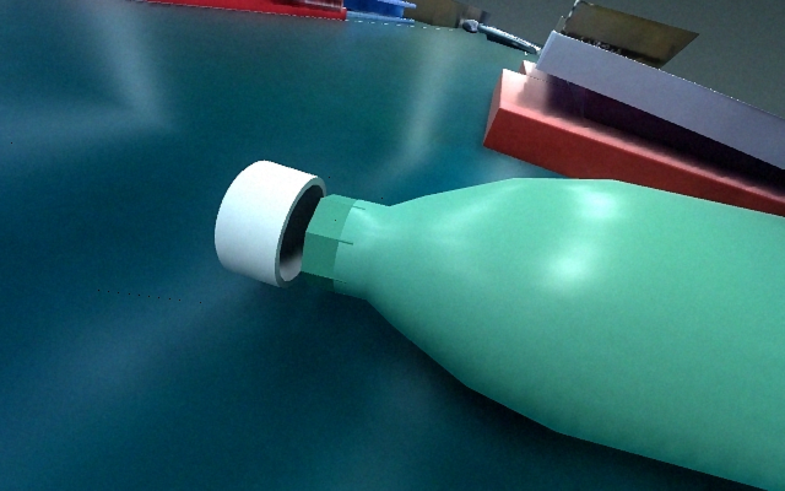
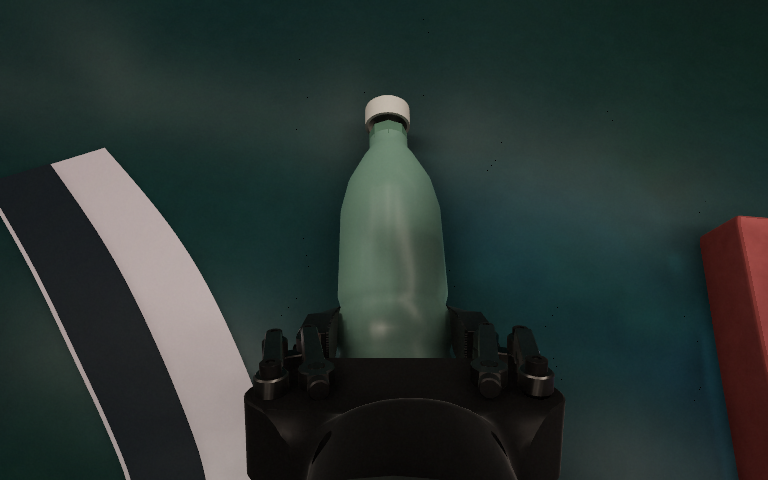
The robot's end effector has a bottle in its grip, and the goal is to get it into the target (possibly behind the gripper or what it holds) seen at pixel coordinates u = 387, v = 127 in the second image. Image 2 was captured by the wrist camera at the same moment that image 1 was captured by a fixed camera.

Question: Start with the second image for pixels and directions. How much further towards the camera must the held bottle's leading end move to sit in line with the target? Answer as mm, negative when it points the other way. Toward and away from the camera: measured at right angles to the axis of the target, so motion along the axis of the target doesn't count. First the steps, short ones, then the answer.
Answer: The second image: leading end at [388, 133], target at [387, 127]
The first image: leading end at [321, 239], target at [304, 233]
Let g be the gap along the axis, d the offset away from the second image's camera, and s the offset to the right in the second image
s ≈ 0.3 mm
In the second image it looks 3.9 mm out along the axis: 0.79 g + 0.61 d = 3.9
In the first image it looks 0.1 mm across the axis (down is positive): 0.73 d - 0.69 s = 0.1
Solving: g = 4.6 mm, d = 0.4 mm
Answer: 0.4
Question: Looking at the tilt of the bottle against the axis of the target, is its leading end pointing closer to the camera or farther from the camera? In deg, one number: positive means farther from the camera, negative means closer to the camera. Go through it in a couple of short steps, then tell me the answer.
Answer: If it were straight, the bottle would be seen about 53° from end-on
It's seen about 48° from end-on
Its tail end leans 53 - 48 = 5° closer to the camera, so its leading end points farther from the camera
Answer: 5
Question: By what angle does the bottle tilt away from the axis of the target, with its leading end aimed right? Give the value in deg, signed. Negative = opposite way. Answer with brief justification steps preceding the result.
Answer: Leading end at [388, 133]
50 mm back along its center line: [389, 195]
If it were straight, that would be at [388, 198]
The difference has a component of 0.9 px right
At about 1.6 px/mm, that's 0.9 / 1.6 = 0.6 mm
Its tail end leans asin(0.6 / 50) = 1° that way, so its leading end points left
Answer: -1
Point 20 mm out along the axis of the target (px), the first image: [375, 255]
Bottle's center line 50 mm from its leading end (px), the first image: [507, 284]
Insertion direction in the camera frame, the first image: [-0.95, -0.30, 0.02]
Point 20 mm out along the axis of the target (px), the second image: [387, 151]
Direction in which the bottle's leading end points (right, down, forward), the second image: [-0.02, -0.89, 0.46]
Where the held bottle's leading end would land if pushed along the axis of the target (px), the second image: [388, 127]
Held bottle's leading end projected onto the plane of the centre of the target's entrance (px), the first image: [304, 233]
